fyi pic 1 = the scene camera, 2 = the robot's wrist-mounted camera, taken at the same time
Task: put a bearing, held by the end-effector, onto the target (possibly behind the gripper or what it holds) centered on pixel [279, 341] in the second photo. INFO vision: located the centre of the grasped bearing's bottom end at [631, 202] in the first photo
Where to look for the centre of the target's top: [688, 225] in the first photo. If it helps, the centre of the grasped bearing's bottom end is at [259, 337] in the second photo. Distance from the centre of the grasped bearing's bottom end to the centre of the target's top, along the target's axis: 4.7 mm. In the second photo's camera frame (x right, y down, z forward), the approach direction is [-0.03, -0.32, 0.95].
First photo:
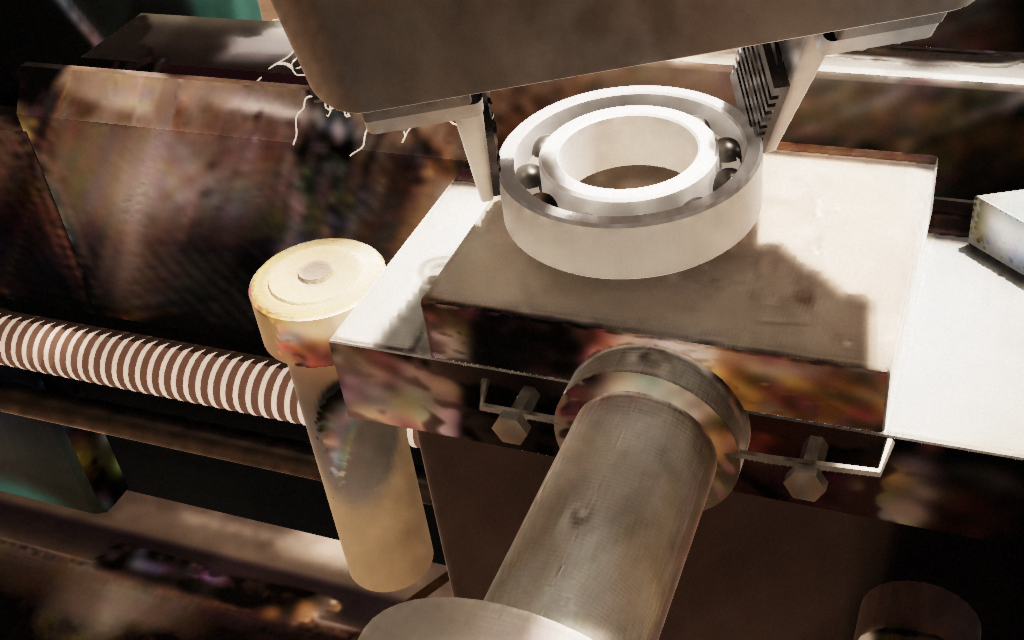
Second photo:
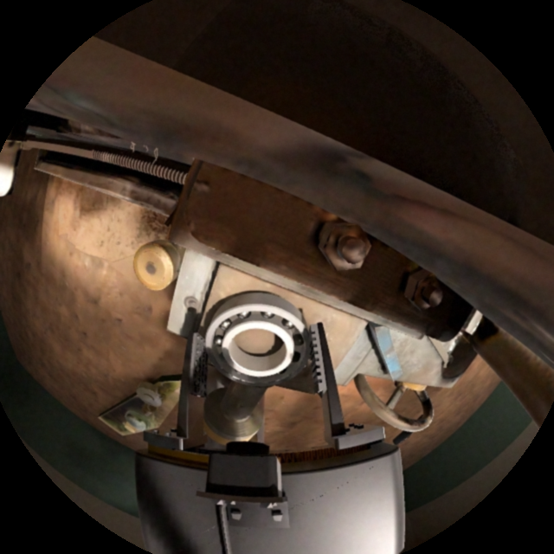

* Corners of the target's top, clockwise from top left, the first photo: [544, 120], [939, 155], [891, 373], [416, 301]
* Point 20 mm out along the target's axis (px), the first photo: [686, 161]
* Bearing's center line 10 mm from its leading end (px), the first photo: [629, 171]
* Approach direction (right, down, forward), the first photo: [0.11, 0.78, 0.61]
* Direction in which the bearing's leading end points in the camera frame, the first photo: [0.12, 0.77, 0.63]
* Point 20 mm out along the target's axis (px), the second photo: [280, 358]
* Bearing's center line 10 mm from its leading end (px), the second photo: [258, 345]
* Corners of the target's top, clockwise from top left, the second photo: [223, 251], [375, 313], [315, 395], [190, 358]
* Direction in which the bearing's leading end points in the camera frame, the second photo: [-0.03, -0.34, 0.94]
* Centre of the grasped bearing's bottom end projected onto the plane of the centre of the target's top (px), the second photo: [259, 333]
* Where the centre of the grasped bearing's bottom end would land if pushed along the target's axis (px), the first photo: [632, 216]

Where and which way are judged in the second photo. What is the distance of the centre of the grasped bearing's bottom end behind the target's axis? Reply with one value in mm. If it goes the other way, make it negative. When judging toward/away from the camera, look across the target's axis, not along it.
-7

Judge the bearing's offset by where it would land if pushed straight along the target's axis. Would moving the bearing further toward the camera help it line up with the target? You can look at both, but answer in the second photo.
No

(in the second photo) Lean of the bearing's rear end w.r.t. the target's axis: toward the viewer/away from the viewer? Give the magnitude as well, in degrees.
1° away

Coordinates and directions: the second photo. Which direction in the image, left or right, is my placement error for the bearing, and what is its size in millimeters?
Left, 15 mm

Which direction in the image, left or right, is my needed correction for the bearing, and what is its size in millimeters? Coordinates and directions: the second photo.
Right, 15 mm
